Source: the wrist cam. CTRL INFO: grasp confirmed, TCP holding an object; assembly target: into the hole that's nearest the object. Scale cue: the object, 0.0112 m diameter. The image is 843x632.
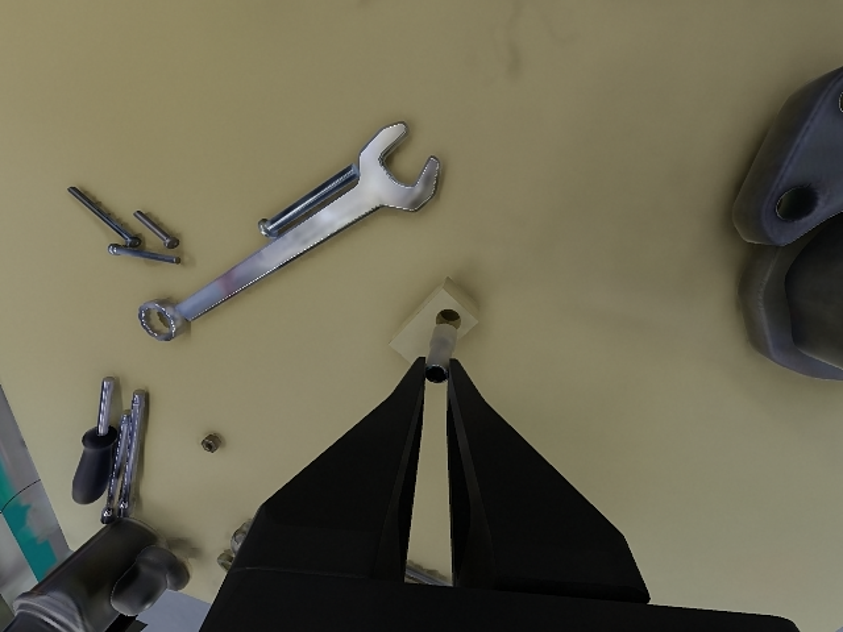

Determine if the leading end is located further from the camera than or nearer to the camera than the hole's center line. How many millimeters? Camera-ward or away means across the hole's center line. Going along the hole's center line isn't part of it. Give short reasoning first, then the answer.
Leading end at (445, 333), hole at (448, 320)
Gap along the axis ≈ 10.4 mm
Pushed straight in, it lands at (447, 324)
Its miss has a component of 3.6 px further from the camera
Scale that way ≈ 1.98 px/mm
Offset = 3.6 / 1.98 = 1.8 mm
=> 1.8 mm further
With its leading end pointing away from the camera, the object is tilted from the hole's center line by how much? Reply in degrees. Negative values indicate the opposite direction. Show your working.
Leading end at (445, 333)
20 mm back along its center line: (438, 365)
If it were straight, that would be at (439, 355)
The difference has a component of 11.4 px further from the camera
At about 2.3 px/mm, that's 11.4 / 2.3 = 5.0 mm
Its back end leans asin(5.0 / 20) = 14° that way, so its leading end points nearer to the camera
=> -14
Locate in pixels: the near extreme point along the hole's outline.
(451, 309)
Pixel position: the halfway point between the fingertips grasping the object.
(437, 369)
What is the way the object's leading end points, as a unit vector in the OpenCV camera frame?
[0.20, -0.57, 0.80]
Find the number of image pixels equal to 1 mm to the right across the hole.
2.2
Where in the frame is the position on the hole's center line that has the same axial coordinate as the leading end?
(445, 329)
